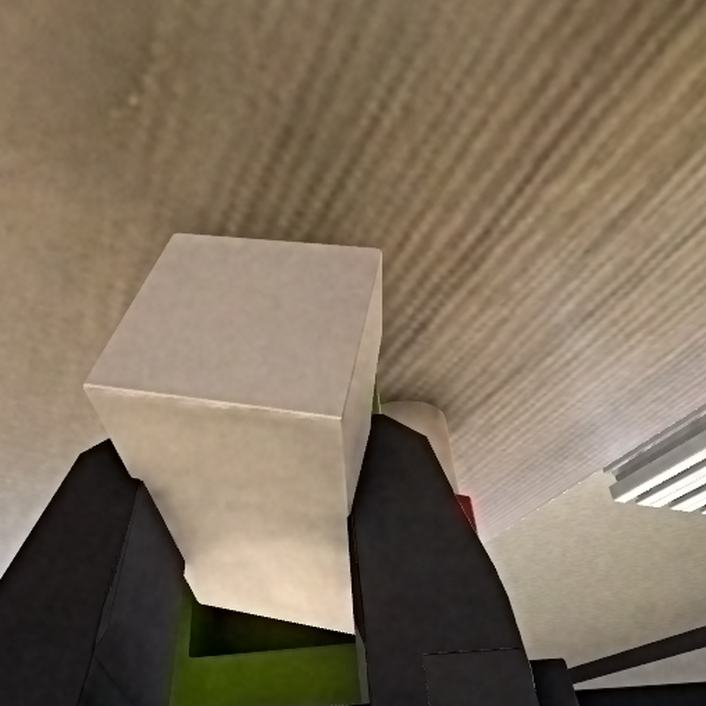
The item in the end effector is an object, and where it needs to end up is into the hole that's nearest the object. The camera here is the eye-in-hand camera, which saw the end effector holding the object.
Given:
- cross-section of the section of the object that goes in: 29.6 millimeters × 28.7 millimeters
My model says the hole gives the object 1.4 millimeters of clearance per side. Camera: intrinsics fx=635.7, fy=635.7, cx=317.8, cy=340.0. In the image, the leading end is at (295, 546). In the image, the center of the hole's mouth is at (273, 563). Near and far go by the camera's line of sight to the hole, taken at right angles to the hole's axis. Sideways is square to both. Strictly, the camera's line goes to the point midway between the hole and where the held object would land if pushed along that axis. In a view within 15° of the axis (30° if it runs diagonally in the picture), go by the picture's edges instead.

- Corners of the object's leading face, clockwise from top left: (244, 471), (382, 492), (358, 638), (198, 605)
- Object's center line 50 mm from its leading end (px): (259, 378)
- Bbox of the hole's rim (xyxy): [188, 480, 362, 658]
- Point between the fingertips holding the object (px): (263, 466)
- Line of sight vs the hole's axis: 22°
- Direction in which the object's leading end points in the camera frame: [0.07, 0.69, 0.72]
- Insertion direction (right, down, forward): [0.15, 0.60, 0.79]
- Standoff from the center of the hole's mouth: 4.4 mm
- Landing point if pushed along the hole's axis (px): (299, 554)
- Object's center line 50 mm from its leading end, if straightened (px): (226, 415)
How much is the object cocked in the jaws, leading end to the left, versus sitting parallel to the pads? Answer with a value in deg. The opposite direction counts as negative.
0
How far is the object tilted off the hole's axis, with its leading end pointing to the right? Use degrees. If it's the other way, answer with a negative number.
-7
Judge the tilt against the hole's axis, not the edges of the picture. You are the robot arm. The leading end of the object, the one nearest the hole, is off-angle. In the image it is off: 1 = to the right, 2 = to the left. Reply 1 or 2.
2
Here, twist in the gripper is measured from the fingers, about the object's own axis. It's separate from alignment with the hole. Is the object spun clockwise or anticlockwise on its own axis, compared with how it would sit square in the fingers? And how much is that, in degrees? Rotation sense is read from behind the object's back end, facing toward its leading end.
Clockwise, 15°
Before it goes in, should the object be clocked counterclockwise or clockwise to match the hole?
counterclockwise
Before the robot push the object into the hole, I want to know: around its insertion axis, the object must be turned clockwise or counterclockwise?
Counterclockwise
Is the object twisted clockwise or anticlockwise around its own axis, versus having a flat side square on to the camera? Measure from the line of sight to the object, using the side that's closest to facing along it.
Clockwise
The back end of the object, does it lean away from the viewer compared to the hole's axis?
Yes
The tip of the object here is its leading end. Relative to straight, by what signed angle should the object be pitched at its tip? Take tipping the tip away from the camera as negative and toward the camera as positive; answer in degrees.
-3°
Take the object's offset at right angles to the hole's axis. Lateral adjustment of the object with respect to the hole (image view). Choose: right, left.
Left
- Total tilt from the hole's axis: 8°
